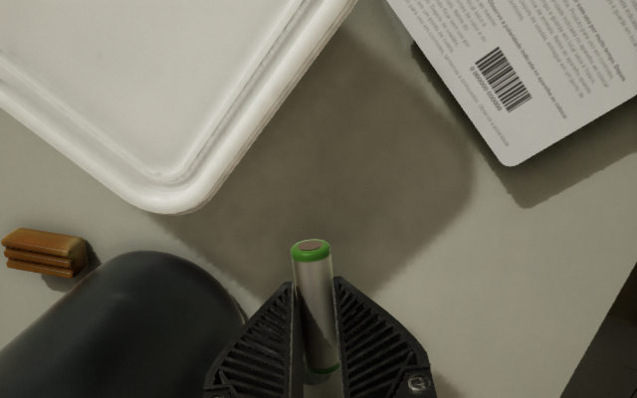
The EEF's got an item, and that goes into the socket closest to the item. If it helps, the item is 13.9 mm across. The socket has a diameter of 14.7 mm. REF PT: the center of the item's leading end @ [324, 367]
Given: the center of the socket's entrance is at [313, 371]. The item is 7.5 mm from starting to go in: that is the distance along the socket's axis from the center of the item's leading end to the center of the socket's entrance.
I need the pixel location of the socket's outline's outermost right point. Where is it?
[332, 369]
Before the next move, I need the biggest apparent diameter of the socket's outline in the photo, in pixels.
37 px
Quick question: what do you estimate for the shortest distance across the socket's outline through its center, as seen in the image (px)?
26 px
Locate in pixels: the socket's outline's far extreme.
[312, 358]
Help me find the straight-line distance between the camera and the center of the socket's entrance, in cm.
21.1 cm
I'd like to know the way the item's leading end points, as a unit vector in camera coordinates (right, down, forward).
[0.10, 0.95, 0.28]
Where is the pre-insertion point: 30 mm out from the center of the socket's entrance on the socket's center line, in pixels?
[307, 309]
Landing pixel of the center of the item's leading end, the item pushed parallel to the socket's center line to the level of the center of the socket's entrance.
[325, 382]
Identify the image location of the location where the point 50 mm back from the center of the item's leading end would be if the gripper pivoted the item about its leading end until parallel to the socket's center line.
[313, 253]
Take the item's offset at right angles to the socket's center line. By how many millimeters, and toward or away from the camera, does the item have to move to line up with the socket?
6.5 mm away from the camera.
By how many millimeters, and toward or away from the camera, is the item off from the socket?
6.5 mm toward the camera.
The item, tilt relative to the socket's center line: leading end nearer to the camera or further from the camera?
nearer
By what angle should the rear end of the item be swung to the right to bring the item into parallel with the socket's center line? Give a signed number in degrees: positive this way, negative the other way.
1
